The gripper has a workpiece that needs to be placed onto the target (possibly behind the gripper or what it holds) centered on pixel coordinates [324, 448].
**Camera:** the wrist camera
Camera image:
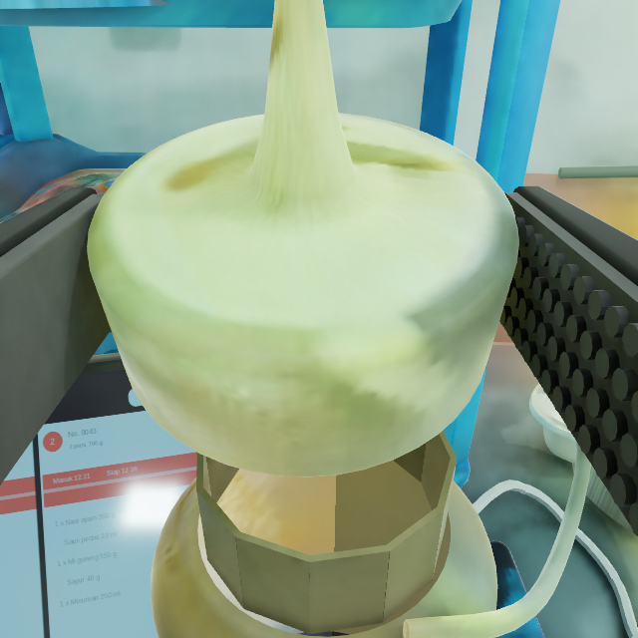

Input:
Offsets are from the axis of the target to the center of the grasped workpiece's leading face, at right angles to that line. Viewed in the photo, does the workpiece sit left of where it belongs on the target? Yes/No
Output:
Yes
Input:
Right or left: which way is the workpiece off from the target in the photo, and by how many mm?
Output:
Left, 4 mm
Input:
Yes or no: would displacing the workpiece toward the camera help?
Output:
No
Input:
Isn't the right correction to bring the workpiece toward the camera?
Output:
No
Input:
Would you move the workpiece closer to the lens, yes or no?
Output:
No
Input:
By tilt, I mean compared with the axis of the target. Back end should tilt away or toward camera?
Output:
away
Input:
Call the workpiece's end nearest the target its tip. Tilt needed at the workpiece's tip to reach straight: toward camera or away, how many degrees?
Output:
Toward, 13°
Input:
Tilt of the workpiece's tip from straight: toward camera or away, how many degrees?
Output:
Away, 13°
